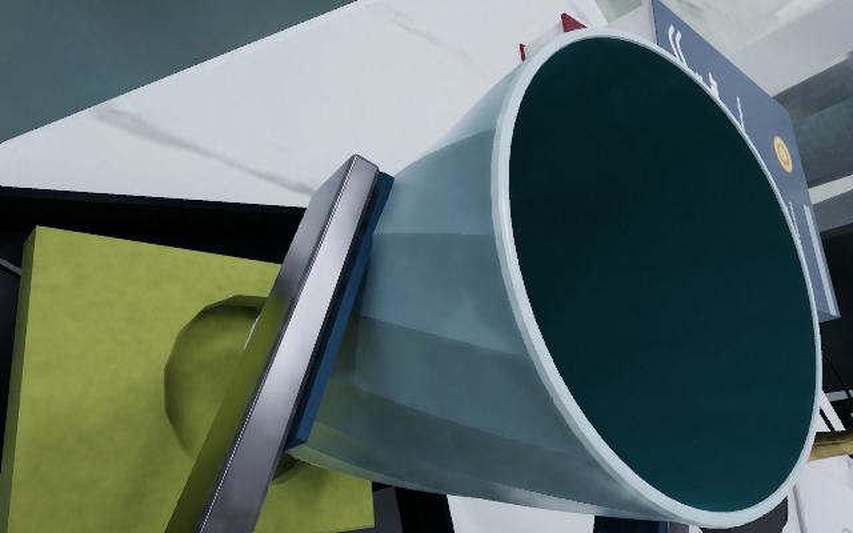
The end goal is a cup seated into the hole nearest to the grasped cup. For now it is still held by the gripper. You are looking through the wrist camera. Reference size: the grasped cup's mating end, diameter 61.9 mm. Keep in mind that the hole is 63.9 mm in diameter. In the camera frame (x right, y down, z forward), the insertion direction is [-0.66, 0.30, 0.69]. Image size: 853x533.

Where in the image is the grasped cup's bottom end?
[332, 370]
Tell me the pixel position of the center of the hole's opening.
[259, 387]
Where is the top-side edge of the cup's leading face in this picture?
[304, 281]
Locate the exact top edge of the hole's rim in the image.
[230, 295]
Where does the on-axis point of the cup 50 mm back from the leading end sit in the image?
[423, 340]
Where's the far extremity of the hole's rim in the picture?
[334, 361]
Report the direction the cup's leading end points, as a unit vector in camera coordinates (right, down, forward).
[-0.58, 0.27, 0.77]
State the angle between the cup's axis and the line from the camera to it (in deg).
29 deg
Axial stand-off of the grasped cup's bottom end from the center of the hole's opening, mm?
29 mm
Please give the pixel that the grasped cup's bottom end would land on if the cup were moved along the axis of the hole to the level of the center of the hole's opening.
[285, 386]
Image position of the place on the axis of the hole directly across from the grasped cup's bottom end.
[305, 370]
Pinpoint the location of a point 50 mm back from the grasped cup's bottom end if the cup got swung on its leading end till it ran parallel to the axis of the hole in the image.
[439, 333]
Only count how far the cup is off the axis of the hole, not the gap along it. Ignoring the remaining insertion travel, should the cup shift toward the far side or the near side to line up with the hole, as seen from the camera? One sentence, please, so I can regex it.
It should shift toward the near side.
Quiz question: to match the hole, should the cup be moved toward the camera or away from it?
Toward it
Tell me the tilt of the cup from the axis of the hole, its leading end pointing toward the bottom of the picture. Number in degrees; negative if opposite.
0
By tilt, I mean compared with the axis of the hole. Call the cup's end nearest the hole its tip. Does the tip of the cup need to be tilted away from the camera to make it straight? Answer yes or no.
no
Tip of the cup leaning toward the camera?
No
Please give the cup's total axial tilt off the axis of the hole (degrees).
7 deg
